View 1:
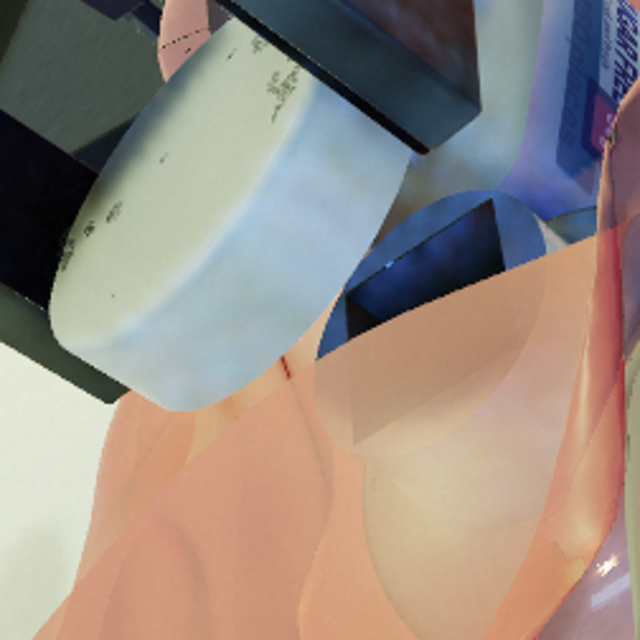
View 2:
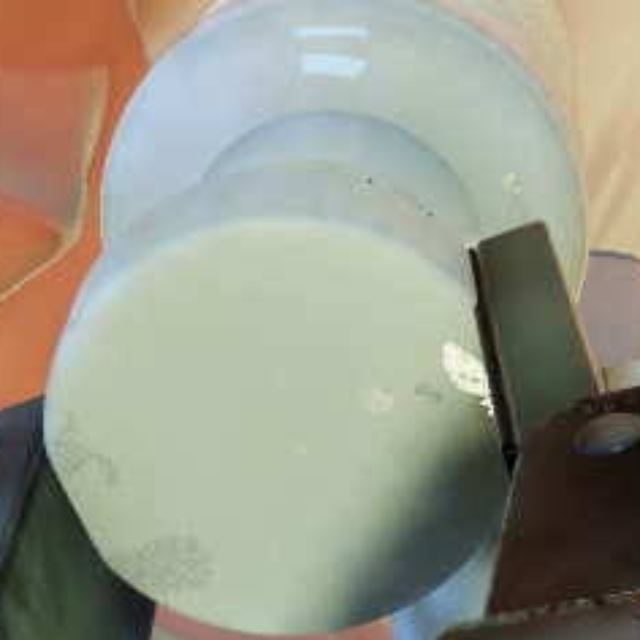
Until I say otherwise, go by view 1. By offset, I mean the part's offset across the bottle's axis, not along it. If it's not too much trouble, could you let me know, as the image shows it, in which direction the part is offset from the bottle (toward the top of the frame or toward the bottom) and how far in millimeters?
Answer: Toward the bottom of the frame, 1.5 mm

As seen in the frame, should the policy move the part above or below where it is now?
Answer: Above

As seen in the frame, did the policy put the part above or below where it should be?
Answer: Below

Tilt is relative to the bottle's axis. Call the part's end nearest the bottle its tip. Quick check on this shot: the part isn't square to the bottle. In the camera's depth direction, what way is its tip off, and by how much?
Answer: Toward the camera, 7°

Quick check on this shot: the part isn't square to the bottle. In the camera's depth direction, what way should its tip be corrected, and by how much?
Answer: Away from the camera, 7°

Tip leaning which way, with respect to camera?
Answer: Toward the camera.
